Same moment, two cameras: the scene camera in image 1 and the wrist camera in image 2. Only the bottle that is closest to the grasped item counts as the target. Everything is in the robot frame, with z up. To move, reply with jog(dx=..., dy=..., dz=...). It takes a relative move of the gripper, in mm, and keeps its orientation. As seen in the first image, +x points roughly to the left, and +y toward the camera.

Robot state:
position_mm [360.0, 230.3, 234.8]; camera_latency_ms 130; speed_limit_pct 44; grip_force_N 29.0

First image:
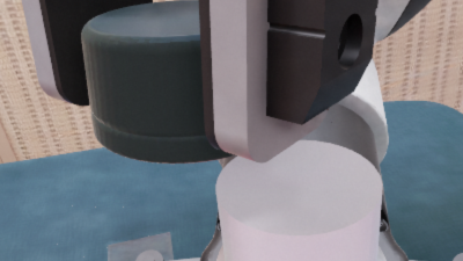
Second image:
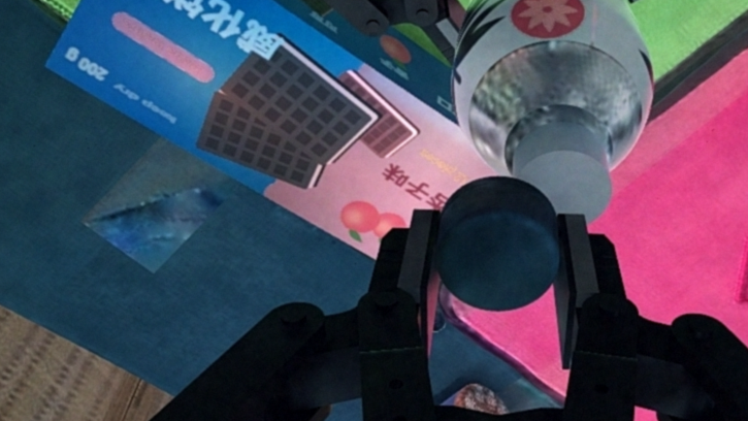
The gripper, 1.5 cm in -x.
jog(dx=-15.0, dy=0.0, dz=0.0)
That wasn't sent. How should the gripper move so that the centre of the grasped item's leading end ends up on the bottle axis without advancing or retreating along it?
jog(dx=-15.5, dy=9.2, dz=0.0)
